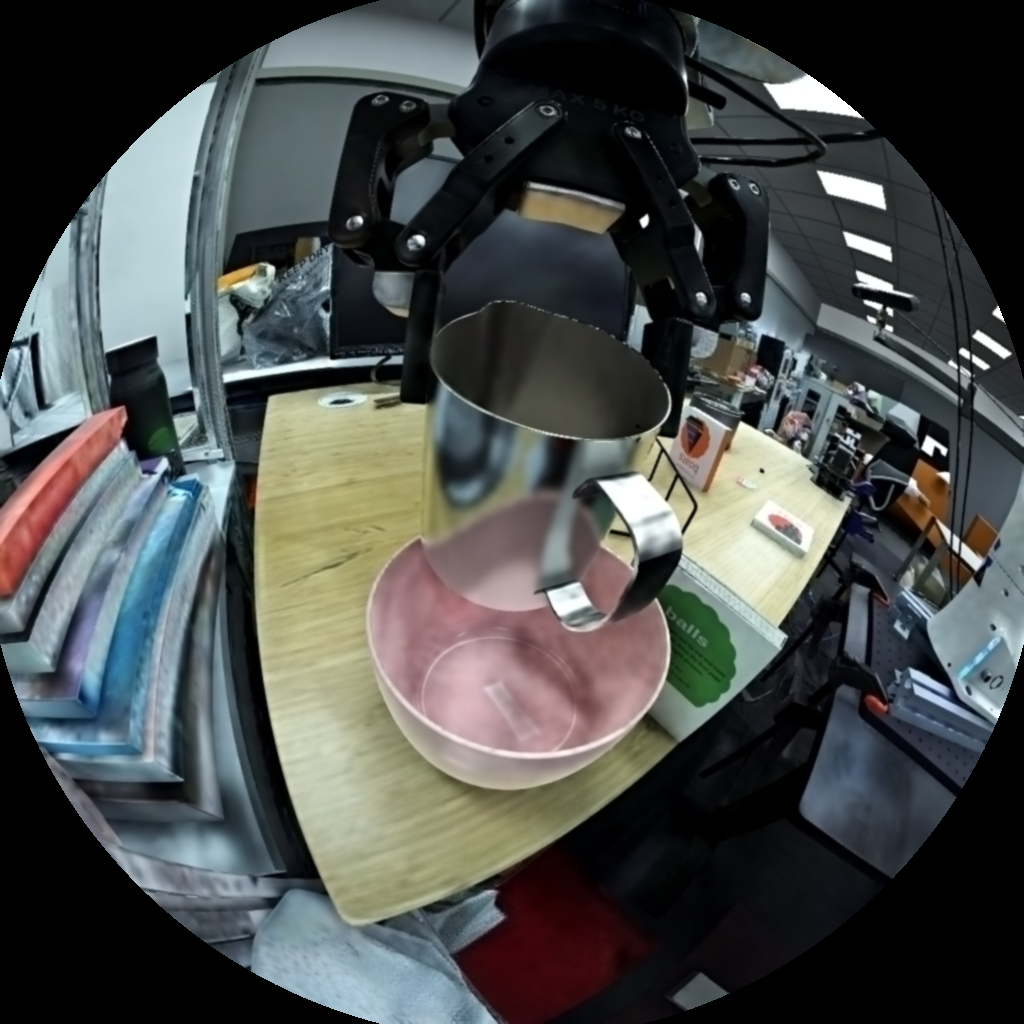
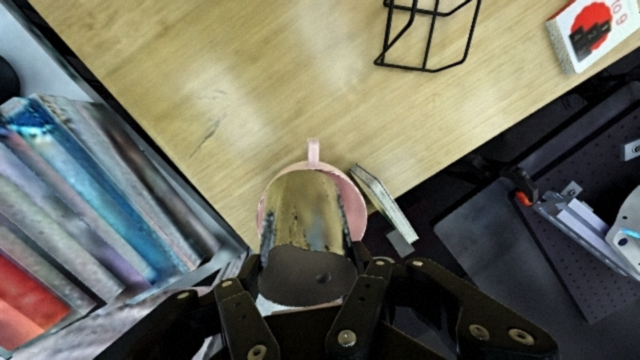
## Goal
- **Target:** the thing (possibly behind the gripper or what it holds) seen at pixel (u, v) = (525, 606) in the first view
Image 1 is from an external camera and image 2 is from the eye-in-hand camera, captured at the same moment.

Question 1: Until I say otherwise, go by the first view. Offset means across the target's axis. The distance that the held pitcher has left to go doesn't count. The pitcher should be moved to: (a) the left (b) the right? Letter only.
b
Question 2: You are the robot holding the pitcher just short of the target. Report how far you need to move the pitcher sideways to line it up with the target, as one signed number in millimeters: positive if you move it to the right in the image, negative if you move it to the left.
+13 mm
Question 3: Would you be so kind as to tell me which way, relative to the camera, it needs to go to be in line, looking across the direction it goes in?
Toward the camera
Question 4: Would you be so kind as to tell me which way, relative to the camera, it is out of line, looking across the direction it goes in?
Away from the camera
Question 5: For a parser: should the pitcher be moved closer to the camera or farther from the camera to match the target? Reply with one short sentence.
It should be moved closer to the camera.
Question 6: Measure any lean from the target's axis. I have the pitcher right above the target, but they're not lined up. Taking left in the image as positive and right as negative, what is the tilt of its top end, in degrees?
-4°
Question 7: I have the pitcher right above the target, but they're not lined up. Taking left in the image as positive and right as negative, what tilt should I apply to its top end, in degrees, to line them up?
4°
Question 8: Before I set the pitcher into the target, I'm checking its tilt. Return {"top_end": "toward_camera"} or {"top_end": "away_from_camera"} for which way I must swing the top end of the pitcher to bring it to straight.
{"top_end": "away_from_camera"}
